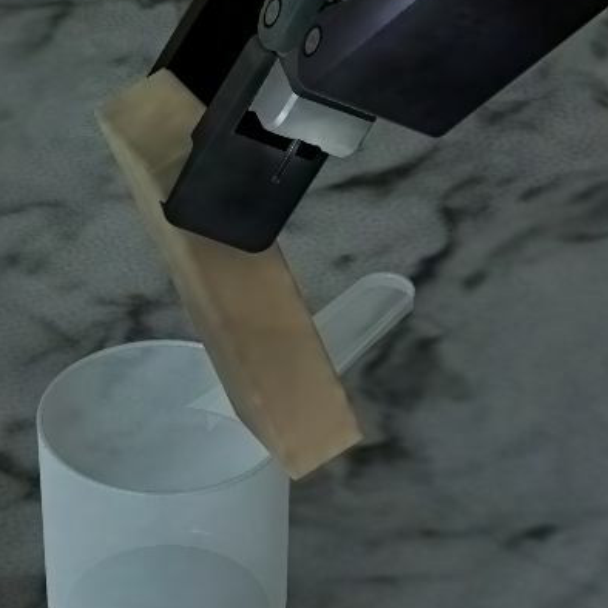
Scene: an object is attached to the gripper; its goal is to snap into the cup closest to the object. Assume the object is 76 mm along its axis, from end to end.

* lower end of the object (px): [300, 427]
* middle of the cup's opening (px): [163, 415]
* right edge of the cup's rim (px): [285, 414]
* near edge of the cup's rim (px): [162, 491]
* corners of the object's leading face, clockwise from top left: [235, 416], [306, 373], [367, 438], [295, 483]
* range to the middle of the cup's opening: 83.0 cm
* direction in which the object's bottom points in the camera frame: [0.35, 0.72, 0.60]
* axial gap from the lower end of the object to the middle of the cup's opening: 5 mm
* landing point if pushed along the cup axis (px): [300, 448]
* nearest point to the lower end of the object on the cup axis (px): [163, 394]
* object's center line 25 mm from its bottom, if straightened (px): [301, 316]
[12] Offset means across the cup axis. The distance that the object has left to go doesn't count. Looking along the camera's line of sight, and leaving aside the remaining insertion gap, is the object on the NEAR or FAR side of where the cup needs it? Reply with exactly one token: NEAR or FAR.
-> NEAR
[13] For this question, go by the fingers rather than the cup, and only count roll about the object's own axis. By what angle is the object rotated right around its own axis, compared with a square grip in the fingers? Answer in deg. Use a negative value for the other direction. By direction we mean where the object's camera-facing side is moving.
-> +14
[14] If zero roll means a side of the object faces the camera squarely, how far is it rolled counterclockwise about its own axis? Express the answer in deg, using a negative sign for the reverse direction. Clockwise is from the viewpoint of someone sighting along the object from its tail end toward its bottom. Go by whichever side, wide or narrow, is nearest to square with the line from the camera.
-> +11
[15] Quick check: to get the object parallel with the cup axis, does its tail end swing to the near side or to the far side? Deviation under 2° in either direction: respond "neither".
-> far side
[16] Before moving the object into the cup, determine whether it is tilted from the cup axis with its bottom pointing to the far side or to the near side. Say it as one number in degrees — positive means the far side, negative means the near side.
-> +4
